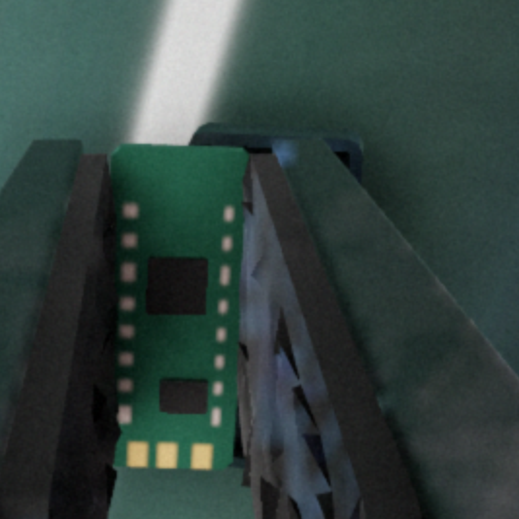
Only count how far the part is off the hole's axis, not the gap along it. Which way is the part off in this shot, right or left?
It's off to the left.
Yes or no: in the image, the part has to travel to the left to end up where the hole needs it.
No
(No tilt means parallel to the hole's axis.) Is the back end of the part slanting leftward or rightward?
It slants rightward.
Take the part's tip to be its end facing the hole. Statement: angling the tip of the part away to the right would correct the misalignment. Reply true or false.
true
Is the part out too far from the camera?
No
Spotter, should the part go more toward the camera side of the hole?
No
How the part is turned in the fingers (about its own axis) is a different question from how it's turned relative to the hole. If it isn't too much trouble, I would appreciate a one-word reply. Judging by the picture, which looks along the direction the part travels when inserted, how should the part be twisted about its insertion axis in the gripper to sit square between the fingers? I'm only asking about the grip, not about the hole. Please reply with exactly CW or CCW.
CCW
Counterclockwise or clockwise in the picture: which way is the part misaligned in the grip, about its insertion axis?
clockwise
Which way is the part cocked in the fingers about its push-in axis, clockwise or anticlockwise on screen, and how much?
clockwise, 2°
